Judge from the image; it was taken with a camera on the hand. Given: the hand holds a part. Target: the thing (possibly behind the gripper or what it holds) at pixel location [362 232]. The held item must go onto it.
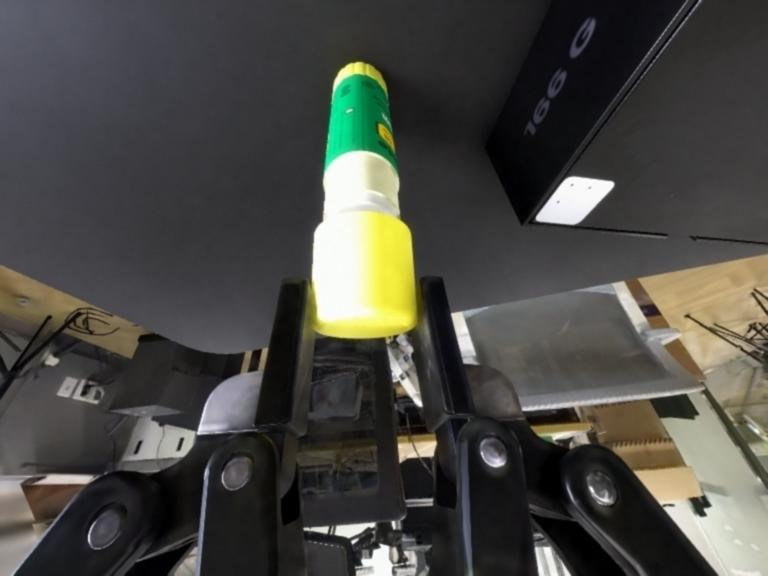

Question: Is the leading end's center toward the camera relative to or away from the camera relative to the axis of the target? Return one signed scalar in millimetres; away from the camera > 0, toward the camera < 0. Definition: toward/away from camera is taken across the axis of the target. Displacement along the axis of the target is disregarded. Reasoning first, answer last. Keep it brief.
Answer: Leading end at (363, 239), target at (362, 232)
Gap along the axis ≈ 6.3 mm
Pushed straight on, it lands at (363, 226)
Its miss has a component of 6.0 px toward the camera
Scale that way ≈ 2.19 px/mm
Offset = 6.0 / 2.19 = 2.7 mm
Answer: -2.7
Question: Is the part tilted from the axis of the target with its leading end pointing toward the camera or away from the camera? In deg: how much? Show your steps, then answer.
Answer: If it were straight, the part would be seen about 45° from end-on
It's seen about 59° from end-on
Its rear end leans 59 - 45 = 14° away from the camera, so its leading end points toward the camera
Answer: toward, 14°
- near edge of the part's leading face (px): (362, 210)
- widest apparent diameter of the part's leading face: 97 px
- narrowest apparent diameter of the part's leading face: 50 px
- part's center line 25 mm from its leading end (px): (364, 314)
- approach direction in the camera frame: [-0.05, -0.82, 0.57]
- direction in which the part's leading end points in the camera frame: [-0.04, -0.93, 0.36]
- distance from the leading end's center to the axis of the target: 2.7 mm
